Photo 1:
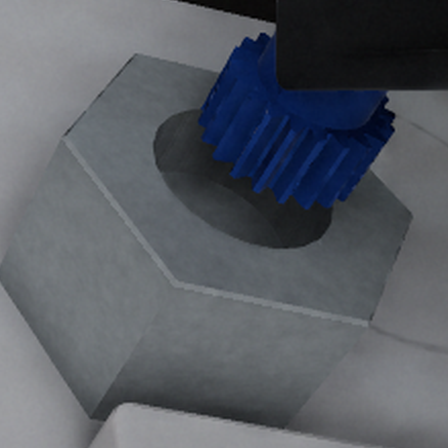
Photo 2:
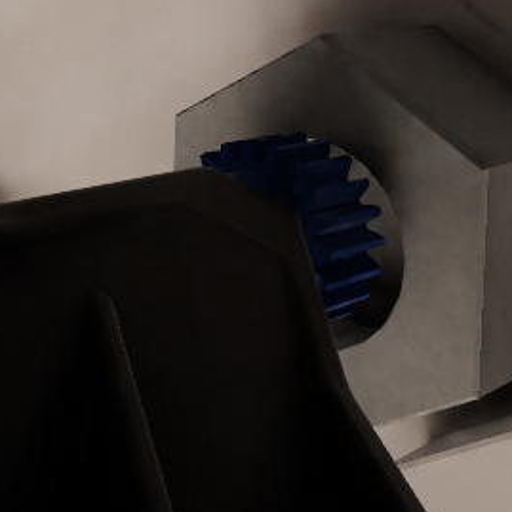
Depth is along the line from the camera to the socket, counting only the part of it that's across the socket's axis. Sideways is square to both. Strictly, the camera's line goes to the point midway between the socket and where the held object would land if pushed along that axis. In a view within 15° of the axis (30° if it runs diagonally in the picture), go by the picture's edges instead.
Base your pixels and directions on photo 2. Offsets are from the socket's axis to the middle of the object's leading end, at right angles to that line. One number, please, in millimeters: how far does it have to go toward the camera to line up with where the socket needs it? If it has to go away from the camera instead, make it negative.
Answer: -2.9 mm

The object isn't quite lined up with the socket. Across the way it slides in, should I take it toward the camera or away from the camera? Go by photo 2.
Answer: away

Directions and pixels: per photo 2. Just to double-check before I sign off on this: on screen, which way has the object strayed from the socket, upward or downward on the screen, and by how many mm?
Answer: Upward, 2.1 mm

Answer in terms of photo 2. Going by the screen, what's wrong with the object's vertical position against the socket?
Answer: It's high

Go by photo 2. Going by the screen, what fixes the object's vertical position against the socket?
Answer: Bring it lower
